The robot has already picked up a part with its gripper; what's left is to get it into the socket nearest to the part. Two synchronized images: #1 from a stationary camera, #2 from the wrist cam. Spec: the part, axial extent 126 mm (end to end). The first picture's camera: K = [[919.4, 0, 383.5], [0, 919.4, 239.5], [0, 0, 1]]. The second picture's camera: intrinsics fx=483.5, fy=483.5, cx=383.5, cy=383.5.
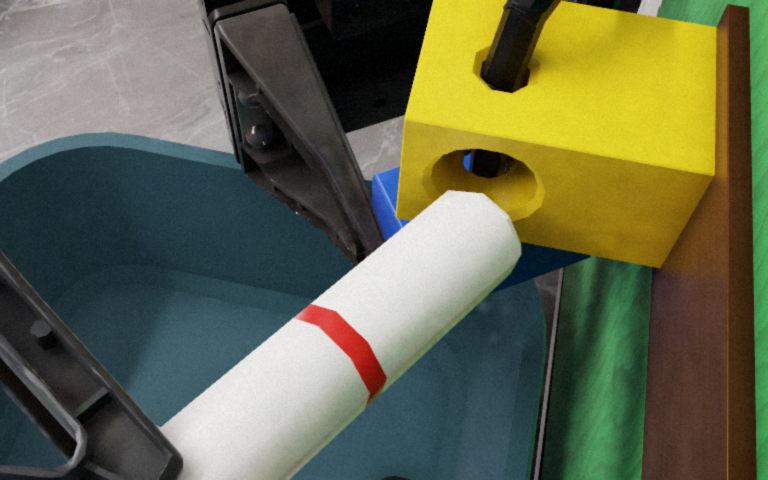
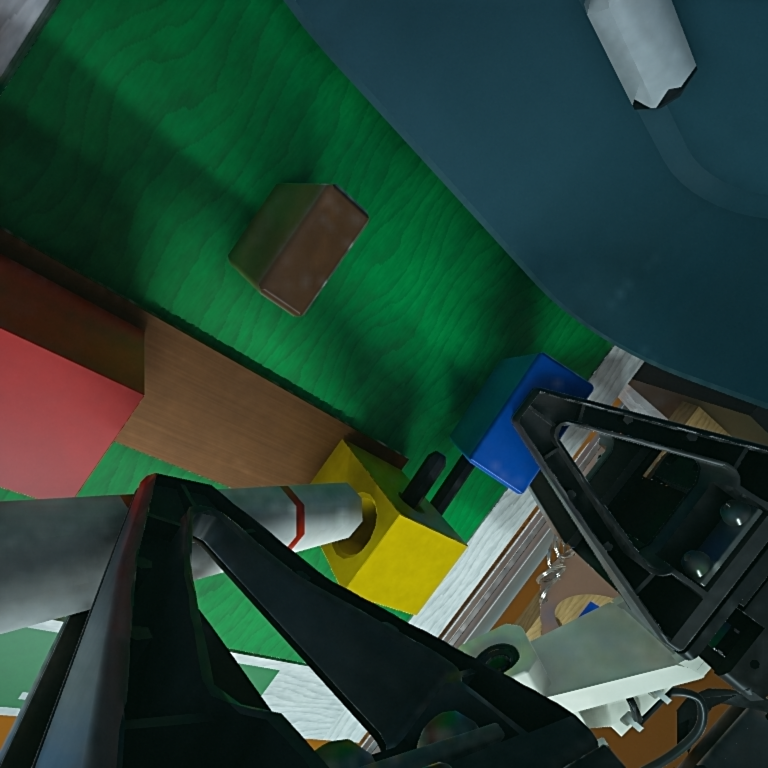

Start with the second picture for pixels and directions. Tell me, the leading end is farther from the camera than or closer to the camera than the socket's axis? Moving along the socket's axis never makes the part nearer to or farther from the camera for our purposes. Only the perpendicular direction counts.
Farther
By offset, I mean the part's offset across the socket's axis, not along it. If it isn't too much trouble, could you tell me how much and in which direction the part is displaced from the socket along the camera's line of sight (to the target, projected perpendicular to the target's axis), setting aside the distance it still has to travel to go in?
0.9 mm away from the camera
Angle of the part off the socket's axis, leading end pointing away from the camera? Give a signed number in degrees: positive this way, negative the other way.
29
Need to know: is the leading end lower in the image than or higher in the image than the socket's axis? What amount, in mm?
Higher, 3.0 mm
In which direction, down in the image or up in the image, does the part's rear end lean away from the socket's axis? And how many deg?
Down, 15 degrees
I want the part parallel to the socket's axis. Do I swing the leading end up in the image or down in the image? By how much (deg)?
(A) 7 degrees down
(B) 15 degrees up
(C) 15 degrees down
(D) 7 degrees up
C
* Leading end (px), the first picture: (486, 226)
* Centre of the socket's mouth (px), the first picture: (482, 187)
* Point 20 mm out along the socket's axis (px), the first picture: (466, 277)
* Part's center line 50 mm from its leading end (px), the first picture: (289, 399)
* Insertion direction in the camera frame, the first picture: [0.20, -0.82, 0.53]
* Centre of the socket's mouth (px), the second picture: (353, 524)
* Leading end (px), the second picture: (341, 509)
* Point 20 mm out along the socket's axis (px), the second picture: (308, 505)
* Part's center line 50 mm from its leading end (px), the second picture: (245, 524)
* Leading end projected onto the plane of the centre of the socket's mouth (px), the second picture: (355, 515)
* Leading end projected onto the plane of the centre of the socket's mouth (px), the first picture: (491, 197)
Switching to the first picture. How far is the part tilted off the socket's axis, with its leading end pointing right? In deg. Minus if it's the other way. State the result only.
32
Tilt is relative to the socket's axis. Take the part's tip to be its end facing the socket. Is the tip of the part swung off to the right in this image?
Yes.
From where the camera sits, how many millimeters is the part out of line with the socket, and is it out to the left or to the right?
1.9 mm, to the right
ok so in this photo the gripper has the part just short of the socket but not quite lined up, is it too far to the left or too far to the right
too far to the right
